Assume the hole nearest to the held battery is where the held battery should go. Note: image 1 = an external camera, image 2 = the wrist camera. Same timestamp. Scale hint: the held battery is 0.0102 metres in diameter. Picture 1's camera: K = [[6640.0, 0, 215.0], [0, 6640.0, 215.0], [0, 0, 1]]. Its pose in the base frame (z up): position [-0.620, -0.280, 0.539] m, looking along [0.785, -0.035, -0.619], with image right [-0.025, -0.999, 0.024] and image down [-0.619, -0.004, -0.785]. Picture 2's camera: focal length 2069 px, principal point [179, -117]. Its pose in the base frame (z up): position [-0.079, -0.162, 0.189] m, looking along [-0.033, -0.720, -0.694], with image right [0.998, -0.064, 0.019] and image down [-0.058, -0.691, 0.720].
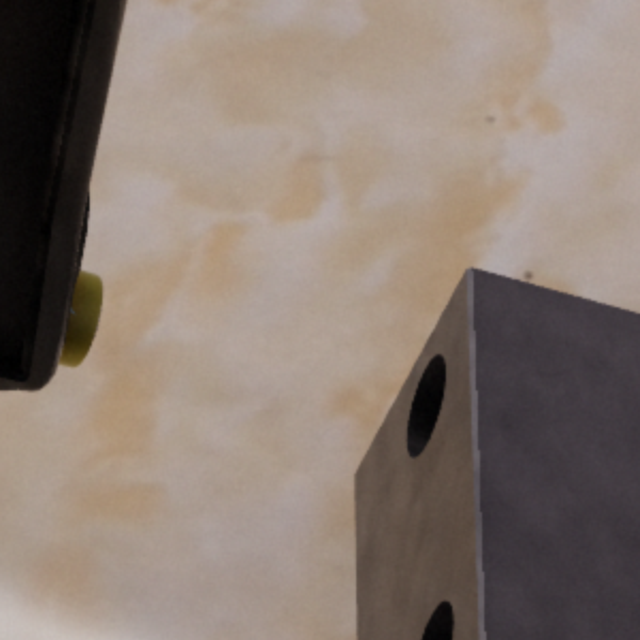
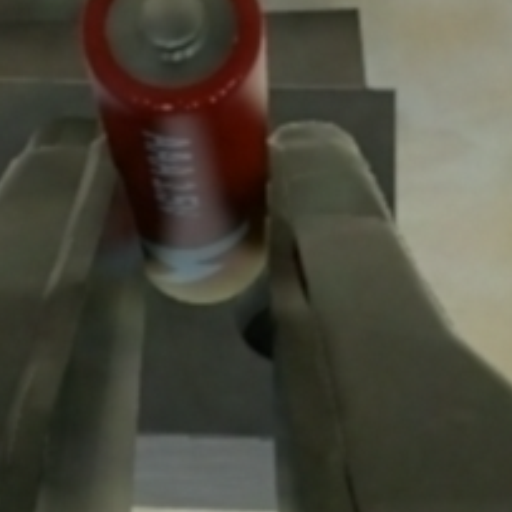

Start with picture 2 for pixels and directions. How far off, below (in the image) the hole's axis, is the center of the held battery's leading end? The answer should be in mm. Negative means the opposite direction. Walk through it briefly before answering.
Leading end at [202, 237], hole at [292, 303]
Gap along the axis ≈ 39.5 mm
Pushed straight in, it lands at [221, 352]
Its miss has a component of 48.6 px down in the image
Scale that way ≈ 10.87 px/mm
Offset = 48.6 / 10.87 = 4.5 mm
So: +4.5
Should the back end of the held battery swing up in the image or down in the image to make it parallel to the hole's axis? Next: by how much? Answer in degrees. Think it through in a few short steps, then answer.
Leading end at [202, 237]
30 mm back along its center line: [183, 103]
If it were straight, that would be at [181, 106]
The difference has a component of 3.1 px up in the image
At about 15.6 px/mm, that's 3.1 / 15.6 = 0.2 mm
Its back end leans asin(0.2 / 30) = 0° that way
So: 0 degrees
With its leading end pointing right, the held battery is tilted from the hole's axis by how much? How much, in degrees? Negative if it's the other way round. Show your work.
Leading end at [202, 237]
30 mm back along its center line: [183, 103]
If it were straight, that would be at [181, 106]
The difference has a component of 2.0 px right
At about 16.37 px/mm, that's 2.0 / 16.37 = 0.1 mm
Its back end leans asin(0.1 / 30) = 0° that way
So: 0
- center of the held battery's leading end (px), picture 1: [91, 323]
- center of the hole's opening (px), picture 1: [426, 406]
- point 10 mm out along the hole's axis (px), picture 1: [338, 382]
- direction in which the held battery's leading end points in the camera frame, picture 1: [0.94, 0.26, 0.23]
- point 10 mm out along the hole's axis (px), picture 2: [292, 276]
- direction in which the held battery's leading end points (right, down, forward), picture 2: [0.05, 0.43, 0.90]
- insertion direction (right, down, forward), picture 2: [0.05, 0.42, 0.91]
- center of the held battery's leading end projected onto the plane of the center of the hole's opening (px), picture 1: [443, 418]
